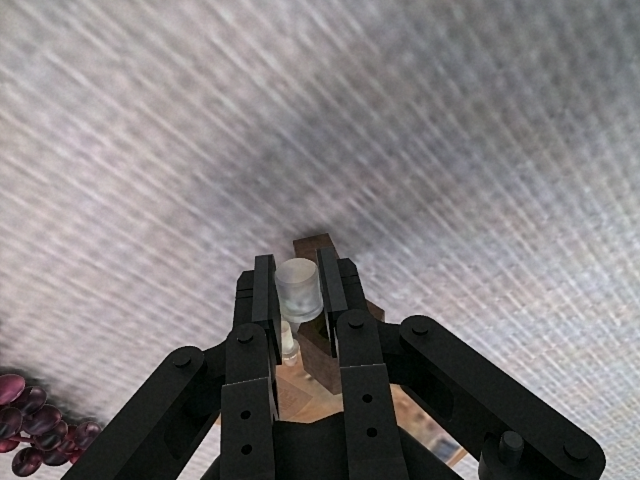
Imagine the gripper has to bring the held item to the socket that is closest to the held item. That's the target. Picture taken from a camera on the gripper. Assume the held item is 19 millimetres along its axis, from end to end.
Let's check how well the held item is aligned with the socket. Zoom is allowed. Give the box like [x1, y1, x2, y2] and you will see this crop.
[150, 190, 370, 410]
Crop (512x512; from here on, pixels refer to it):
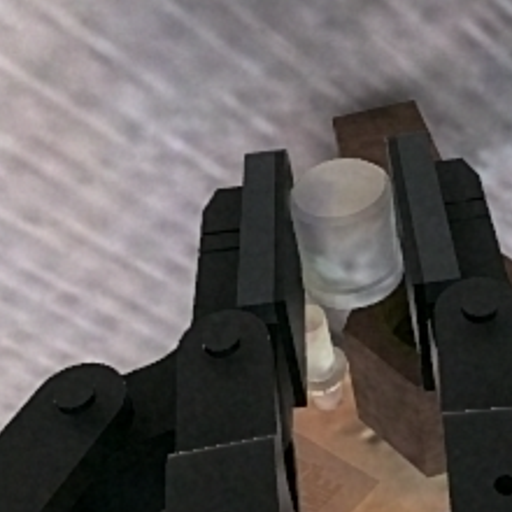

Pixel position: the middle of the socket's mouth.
(444, 304)

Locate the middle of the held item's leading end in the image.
(353, 273)

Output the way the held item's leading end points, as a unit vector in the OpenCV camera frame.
[0.09, 0.82, 0.56]

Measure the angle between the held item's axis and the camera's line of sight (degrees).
48 deg

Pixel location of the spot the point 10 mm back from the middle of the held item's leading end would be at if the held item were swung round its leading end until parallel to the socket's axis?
(345, 230)

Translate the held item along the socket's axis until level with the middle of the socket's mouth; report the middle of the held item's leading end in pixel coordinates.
(361, 318)

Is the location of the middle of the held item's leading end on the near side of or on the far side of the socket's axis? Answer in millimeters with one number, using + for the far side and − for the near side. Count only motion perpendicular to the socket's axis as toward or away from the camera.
-1

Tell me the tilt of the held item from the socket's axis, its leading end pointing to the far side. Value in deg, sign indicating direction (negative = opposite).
-4

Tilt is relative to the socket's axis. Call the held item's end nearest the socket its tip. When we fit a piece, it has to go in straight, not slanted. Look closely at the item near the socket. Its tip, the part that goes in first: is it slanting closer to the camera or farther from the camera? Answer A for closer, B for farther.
A

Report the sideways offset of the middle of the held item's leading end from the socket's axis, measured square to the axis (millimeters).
15 mm
